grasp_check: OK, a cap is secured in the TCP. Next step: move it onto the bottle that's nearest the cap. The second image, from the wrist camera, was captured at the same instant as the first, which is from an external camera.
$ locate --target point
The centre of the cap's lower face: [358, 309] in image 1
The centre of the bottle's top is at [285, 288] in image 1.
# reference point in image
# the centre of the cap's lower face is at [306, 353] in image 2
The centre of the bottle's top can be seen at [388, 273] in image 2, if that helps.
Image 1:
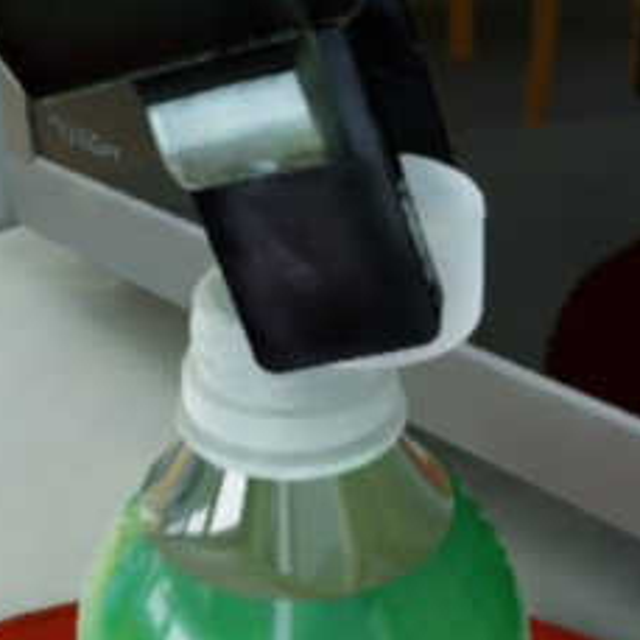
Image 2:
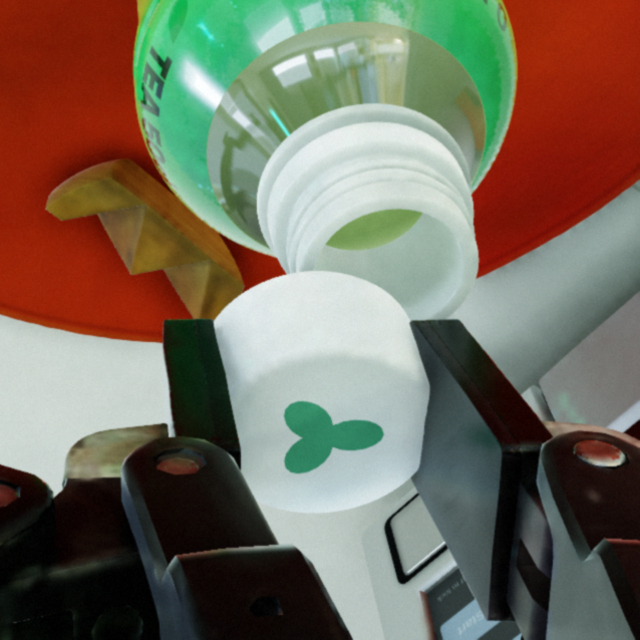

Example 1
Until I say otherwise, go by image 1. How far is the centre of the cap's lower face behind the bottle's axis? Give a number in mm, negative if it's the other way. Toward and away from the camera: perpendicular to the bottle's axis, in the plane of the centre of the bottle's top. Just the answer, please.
-12.8

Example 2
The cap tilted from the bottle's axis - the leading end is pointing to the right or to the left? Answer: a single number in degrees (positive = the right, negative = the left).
-1

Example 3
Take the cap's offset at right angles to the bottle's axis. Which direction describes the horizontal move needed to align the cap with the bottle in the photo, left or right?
Left

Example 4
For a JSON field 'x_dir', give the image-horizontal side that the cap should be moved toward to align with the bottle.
left

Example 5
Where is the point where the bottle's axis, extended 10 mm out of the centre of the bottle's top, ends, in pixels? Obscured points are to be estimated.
[282, 222]

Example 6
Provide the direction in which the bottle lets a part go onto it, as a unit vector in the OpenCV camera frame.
[0.07, 0.92, 0.39]

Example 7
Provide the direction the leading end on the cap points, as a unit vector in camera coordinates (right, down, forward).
[0.06, 0.92, 0.39]

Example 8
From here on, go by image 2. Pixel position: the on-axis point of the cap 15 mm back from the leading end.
[324, 429]

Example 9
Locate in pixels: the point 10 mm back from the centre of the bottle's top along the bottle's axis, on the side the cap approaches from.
[404, 317]

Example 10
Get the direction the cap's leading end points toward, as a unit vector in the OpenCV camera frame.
[-0.02, -0.51, 0.86]

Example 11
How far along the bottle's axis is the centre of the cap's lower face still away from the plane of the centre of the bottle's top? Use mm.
3.6 mm

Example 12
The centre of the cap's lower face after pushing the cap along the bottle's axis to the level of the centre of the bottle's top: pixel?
[303, 337]

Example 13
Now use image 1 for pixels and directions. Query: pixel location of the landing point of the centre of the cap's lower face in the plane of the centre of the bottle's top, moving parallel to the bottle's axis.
[358, 334]
